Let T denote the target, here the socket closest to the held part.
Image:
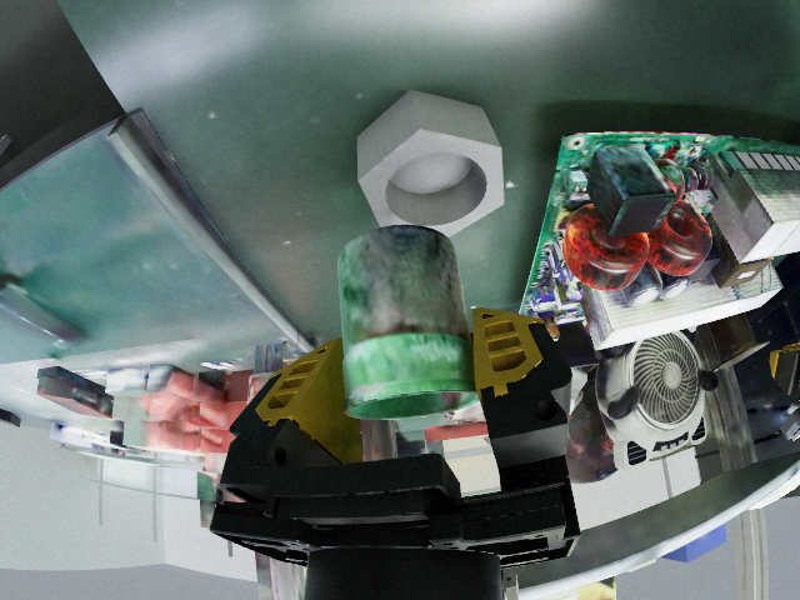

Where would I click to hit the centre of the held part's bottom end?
[396, 259]
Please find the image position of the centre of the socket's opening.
[436, 192]
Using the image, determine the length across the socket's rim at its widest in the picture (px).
103 px
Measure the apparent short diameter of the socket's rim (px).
72 px
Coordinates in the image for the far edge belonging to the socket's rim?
[440, 225]
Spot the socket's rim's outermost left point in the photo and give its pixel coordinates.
[385, 200]
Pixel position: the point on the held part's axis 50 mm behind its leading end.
[408, 359]
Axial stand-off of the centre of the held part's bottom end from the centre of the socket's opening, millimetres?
47.0 mm
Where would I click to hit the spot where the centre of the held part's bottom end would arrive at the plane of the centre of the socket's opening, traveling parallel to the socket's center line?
[389, 192]
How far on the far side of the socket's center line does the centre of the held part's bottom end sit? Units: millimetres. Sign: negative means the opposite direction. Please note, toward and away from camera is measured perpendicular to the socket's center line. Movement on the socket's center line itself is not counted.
-6.2
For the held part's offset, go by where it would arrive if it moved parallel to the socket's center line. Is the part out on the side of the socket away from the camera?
No
